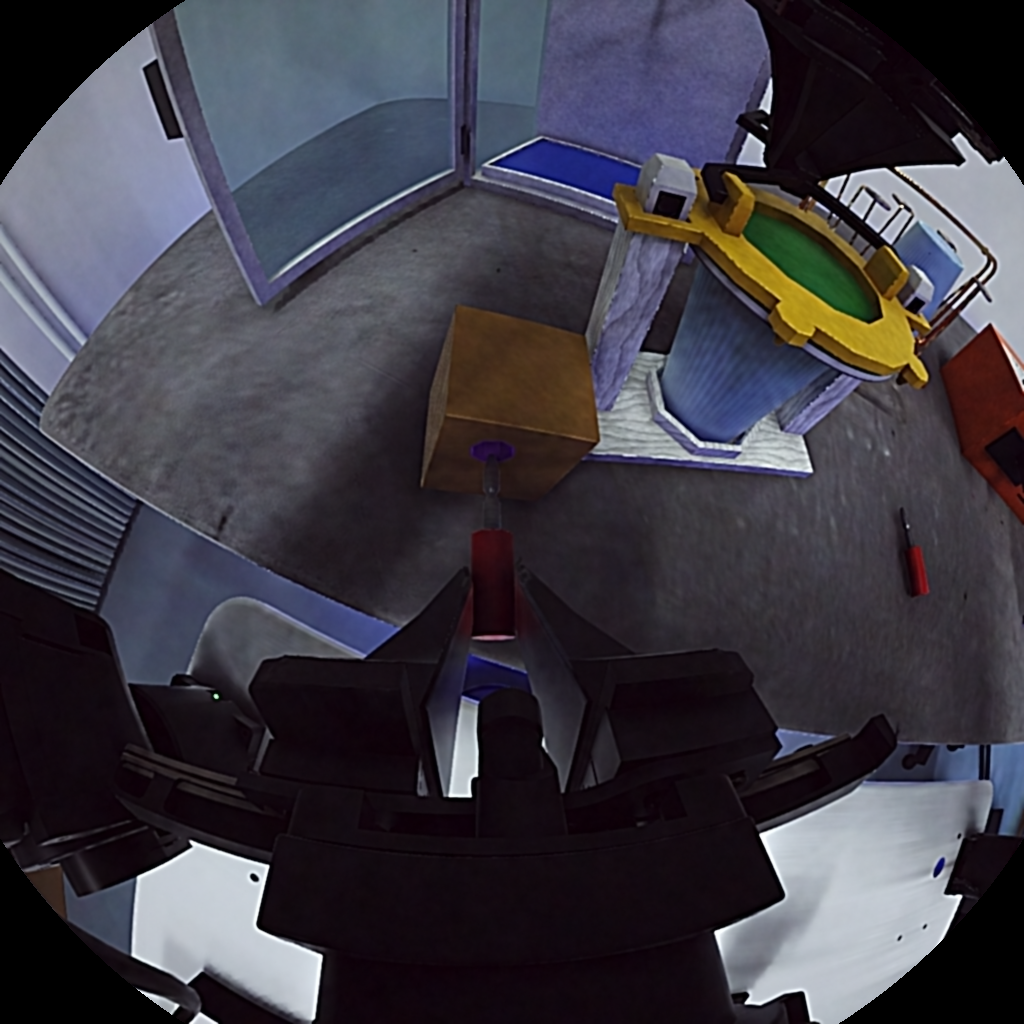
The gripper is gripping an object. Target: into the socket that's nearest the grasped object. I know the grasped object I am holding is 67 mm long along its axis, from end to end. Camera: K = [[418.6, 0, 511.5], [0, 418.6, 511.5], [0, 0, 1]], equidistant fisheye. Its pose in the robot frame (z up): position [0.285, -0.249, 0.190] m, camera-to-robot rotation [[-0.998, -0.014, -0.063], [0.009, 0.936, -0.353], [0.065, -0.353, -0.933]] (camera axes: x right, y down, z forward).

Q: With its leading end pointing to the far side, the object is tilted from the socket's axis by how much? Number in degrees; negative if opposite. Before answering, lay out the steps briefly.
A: If it were straight, the object would be seen about 62° from end-on
It's seen about 59° from end-on
Its tail end leans 62 - 59 = 3° to the near side, so its leading end points to the far side
Final answer: 3
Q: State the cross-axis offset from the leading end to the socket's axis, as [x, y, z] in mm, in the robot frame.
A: [-0.4, 0.0, -1.8]
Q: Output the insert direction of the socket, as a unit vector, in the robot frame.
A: [0.00, -1.00, 0.00]
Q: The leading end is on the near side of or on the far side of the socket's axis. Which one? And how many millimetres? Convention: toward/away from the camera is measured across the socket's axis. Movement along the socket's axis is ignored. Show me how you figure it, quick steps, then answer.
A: Leading end at (491, 455), socket at (492, 451)
Gap along the axis ≈ 2.4 mm
Pushed straight in, it lands at (491, 449)
Its miss has a component of 2.3 px to the near side
Scale that way ≈ 1.28 px/mm
Offset = 2.3 / 1.28 = 1.8 mm
Final answer: 1.8 mm to the near side
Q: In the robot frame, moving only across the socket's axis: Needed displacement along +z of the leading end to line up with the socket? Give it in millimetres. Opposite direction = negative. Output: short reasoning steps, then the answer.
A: Move right ≈ 0.4 mm, along [-1.00, 0.00, 0.02]
Move to the far side ≈ 1.8 mm, along [-0.02, 0.00, -1.00]
z: 0.4 × 0.02 + 1.8 × -1.0 = -1.8 mm
Final answer: -1.8
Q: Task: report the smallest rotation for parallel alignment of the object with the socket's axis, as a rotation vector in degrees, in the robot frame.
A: [-3, 0, -1]
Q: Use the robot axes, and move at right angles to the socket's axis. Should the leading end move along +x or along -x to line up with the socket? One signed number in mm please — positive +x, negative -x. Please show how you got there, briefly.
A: Move right ≈ 0.4 mm, along [-1.00, 0.00, 0.02]
Move to the far side ≈ 1.8 mm, along [-0.02, 0.00, -1.00]
x: 0.4 × -1.0 + 1.8 × -0.02 = -0.4 mm
Final answer: -0.4
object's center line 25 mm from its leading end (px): (491, 516)
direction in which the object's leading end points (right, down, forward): [-0.03, -0.92, 0.39]
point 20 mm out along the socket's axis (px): (491, 500)
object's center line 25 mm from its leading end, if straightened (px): (490, 517)
